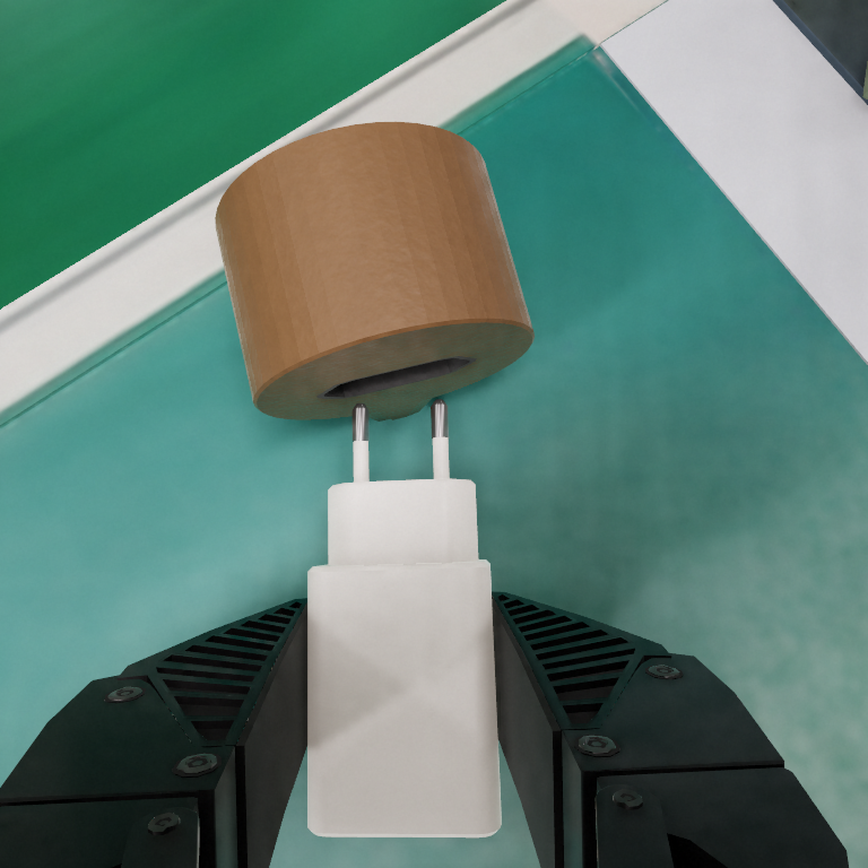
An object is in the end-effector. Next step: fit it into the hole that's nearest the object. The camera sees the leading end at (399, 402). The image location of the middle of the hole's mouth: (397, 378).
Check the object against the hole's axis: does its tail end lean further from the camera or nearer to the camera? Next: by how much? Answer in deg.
nearer, 1 degree
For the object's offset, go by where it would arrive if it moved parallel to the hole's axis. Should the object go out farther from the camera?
No
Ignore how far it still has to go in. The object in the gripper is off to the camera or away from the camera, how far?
Away from the camera, 2.9 mm.
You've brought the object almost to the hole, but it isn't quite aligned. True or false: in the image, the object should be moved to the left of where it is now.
False
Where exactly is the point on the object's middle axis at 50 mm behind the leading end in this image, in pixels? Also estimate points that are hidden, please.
(404, 622)
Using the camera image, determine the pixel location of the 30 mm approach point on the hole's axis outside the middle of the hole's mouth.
(429, 504)
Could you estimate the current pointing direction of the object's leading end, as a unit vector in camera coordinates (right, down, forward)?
[-0.03, -0.99, 0.17]
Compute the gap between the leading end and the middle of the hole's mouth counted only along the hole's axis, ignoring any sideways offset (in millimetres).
4.9 mm
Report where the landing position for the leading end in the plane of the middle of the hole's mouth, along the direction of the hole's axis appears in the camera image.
(394, 382)
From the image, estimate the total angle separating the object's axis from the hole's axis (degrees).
13 degrees
